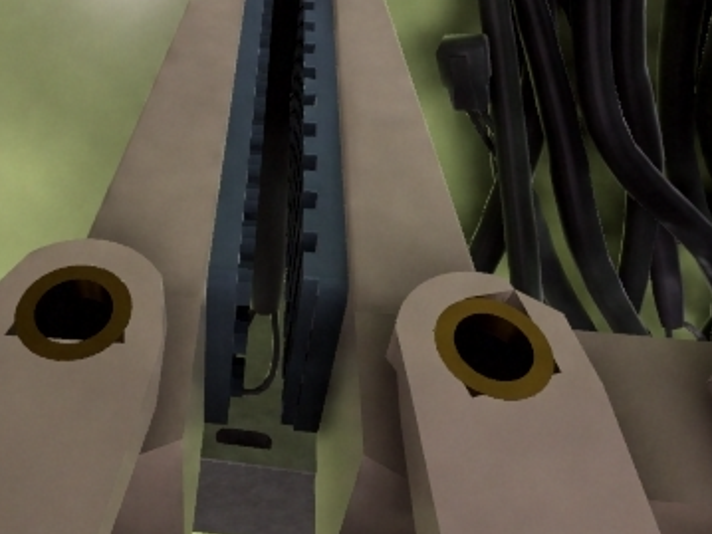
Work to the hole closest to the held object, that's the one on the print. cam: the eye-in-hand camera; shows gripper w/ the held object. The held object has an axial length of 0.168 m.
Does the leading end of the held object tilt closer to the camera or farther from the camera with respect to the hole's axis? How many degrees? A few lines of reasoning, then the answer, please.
If it were straight, the held object would be seen about 41° from end-on
It's seen about 38° from end-on
Its rear end leans 41 - 38 = 3° closer to the camera, so its leading end points farther from the camera
Answer: 3° farther

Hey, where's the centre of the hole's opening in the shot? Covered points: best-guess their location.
[243, 437]

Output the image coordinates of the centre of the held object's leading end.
[246, 394]

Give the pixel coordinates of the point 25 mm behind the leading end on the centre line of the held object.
[261, 300]

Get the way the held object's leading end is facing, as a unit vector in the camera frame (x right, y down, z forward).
[-0.10, 0.84, 0.53]

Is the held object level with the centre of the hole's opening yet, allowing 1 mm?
No

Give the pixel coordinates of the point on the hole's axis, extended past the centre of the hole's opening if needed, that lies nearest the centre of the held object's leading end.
[251, 395]

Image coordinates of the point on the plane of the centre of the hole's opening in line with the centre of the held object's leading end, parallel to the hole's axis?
[239, 437]

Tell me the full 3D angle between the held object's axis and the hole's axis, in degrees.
3
